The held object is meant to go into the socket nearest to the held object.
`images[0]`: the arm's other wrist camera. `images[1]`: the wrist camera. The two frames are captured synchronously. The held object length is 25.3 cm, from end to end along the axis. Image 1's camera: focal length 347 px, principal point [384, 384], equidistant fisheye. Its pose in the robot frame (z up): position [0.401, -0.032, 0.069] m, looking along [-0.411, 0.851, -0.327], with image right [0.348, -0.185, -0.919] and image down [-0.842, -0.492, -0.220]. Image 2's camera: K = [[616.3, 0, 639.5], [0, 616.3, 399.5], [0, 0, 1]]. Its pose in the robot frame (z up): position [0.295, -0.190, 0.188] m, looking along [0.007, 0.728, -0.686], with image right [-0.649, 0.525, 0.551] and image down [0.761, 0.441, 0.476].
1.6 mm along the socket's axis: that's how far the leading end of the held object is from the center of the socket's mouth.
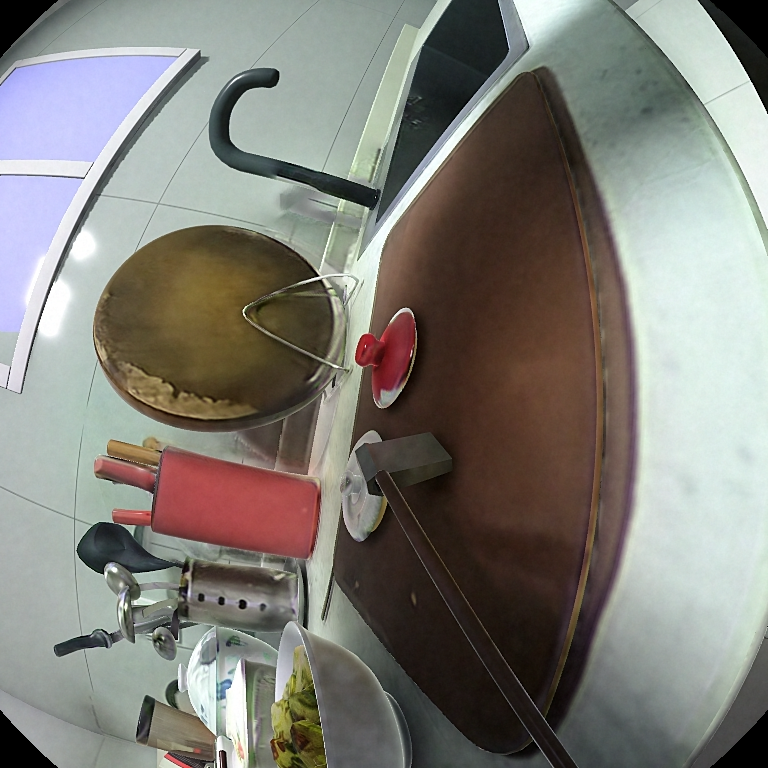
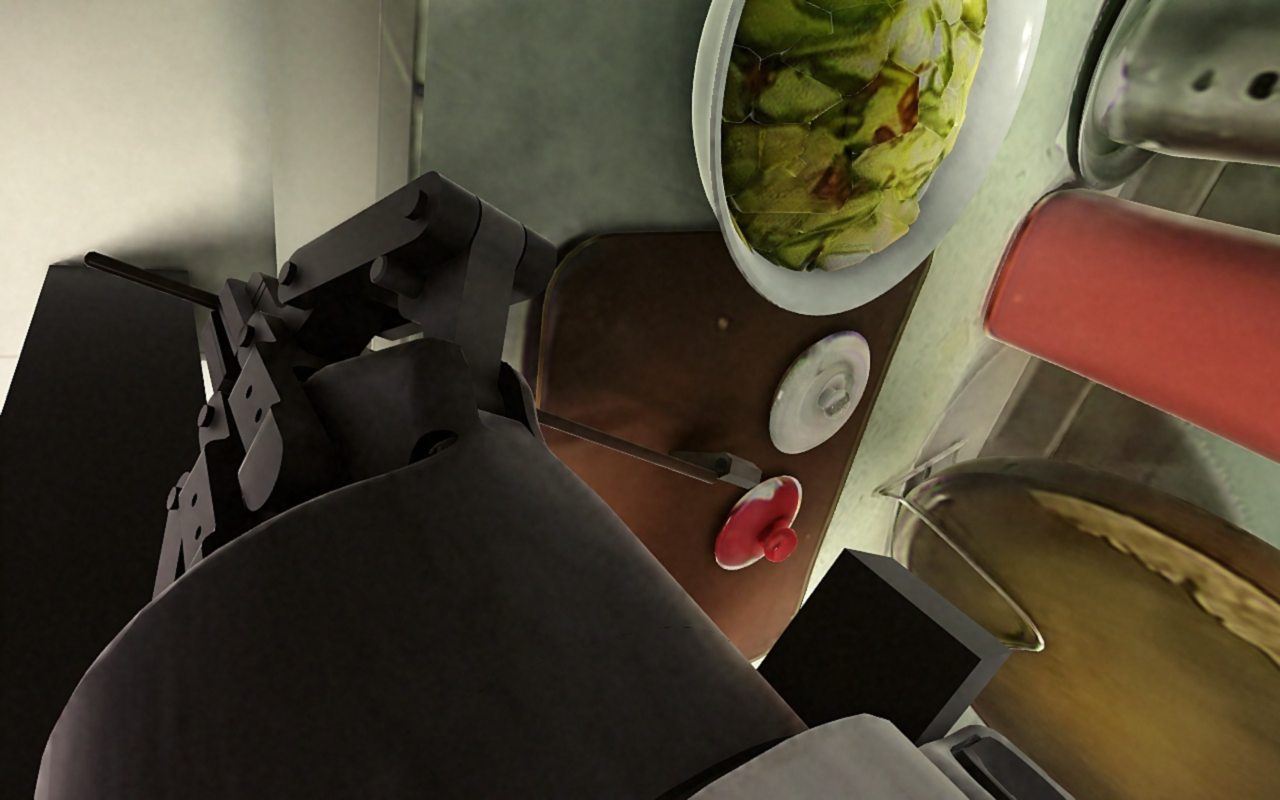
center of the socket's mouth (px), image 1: [380, 485]
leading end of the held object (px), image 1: [380, 473]
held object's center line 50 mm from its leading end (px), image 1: [423, 549]
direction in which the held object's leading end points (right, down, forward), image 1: [-0.30, -0.31, 0.90]
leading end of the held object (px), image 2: [714, 478]
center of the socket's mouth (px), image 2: [721, 464]
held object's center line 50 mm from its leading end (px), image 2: [650, 455]
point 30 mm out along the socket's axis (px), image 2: [687, 451]
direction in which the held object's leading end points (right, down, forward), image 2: [0.68, 0.30, 0.67]
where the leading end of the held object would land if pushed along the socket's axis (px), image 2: [716, 479]
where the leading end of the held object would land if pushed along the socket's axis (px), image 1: [379, 471]

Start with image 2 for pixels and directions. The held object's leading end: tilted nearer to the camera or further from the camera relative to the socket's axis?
nearer

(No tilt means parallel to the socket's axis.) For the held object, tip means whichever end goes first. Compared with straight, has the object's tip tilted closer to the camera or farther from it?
Closer to the camera.

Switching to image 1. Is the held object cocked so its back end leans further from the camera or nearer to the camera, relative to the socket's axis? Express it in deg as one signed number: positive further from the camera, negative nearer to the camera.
1

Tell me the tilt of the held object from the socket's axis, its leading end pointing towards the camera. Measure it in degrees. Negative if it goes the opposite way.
1
